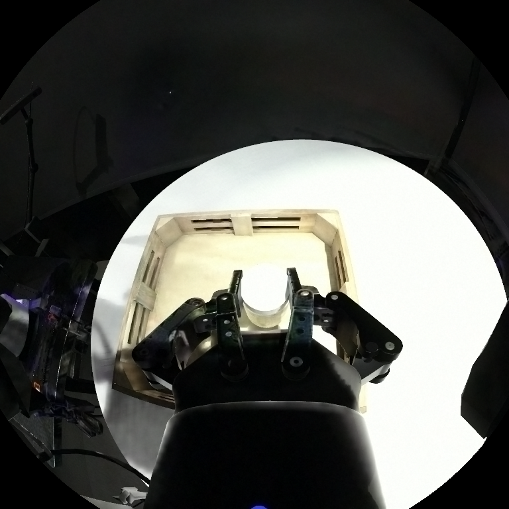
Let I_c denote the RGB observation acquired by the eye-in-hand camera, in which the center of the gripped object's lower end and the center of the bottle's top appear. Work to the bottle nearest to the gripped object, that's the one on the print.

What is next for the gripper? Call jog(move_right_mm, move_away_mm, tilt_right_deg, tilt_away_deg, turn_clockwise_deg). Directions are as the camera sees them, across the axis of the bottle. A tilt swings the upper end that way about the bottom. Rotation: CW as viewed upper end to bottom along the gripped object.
jog(0.3, 20.8, 0, 1, 0)
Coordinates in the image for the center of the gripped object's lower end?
(265, 291)
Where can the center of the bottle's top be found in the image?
(264, 278)
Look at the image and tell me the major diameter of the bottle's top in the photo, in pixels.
37 px
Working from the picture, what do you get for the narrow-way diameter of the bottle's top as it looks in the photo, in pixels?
33 px
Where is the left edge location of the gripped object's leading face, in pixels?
(241, 293)
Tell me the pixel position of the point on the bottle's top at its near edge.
(266, 295)
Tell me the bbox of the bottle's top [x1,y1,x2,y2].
[246, 262, 283, 296]
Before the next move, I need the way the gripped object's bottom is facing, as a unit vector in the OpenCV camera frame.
[0.08, 0.52, 0.85]
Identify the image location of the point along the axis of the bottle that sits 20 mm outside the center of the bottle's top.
(263, 268)
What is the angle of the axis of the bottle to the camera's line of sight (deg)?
26 degrees
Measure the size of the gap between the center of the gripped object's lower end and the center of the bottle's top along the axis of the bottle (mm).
19.1 mm
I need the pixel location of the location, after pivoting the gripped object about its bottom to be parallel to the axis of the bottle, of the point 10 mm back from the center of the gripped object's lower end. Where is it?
(265, 286)
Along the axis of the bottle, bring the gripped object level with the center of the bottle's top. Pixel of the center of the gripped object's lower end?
(266, 299)
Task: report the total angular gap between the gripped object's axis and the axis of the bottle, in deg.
1 degree
